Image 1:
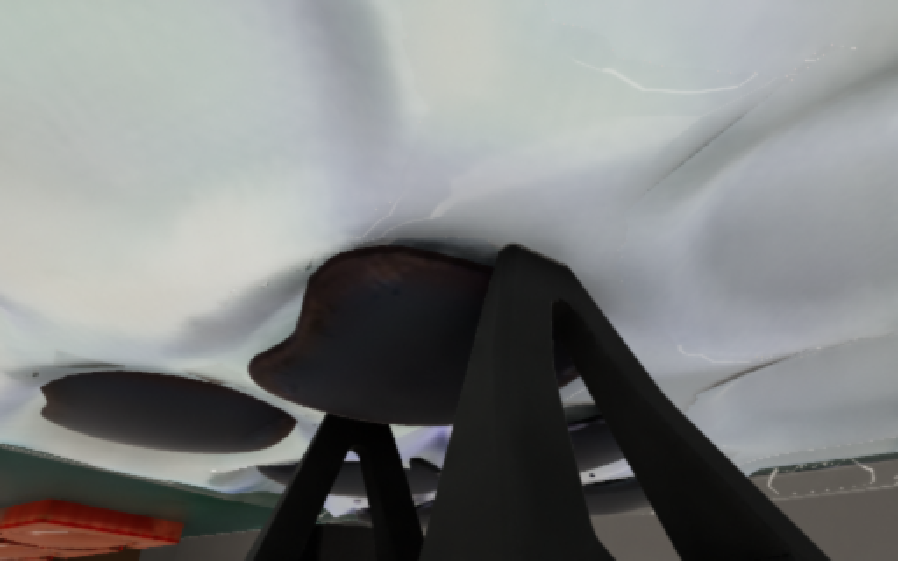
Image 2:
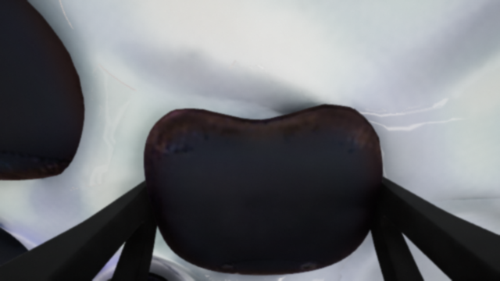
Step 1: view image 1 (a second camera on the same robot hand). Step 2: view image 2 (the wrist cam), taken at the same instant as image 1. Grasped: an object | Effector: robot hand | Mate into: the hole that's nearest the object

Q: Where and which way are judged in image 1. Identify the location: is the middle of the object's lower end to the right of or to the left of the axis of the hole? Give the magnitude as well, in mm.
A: Left, 3.6 mm

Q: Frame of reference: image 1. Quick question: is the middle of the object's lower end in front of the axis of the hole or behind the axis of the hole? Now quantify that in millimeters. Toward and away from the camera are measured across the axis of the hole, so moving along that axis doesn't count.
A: In front, 8.9 mm

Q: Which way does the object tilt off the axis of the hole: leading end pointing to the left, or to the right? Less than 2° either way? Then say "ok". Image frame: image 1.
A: ok

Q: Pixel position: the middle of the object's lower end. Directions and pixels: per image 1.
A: (423, 355)

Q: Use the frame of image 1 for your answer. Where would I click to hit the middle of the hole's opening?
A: (438, 357)

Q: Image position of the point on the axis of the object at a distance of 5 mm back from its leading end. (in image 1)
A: (424, 374)

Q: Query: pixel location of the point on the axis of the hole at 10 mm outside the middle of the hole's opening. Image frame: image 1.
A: (438, 393)

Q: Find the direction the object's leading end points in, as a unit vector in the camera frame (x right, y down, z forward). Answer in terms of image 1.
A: [-0.05, -0.82, 0.57]

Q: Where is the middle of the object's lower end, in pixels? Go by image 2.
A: (260, 197)

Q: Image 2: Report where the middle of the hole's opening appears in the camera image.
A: (246, 206)

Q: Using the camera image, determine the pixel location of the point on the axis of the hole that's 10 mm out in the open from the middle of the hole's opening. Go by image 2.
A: (244, 226)

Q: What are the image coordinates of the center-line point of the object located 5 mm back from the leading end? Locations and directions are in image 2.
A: (260, 208)

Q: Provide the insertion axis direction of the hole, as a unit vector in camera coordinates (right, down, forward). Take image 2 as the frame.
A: [0.04, -0.54, 0.84]

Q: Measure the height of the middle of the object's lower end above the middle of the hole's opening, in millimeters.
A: 3.9 mm

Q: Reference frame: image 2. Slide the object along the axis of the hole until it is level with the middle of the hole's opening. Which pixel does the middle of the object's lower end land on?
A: (261, 190)

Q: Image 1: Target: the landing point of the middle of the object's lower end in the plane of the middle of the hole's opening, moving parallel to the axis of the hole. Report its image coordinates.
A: (423, 341)
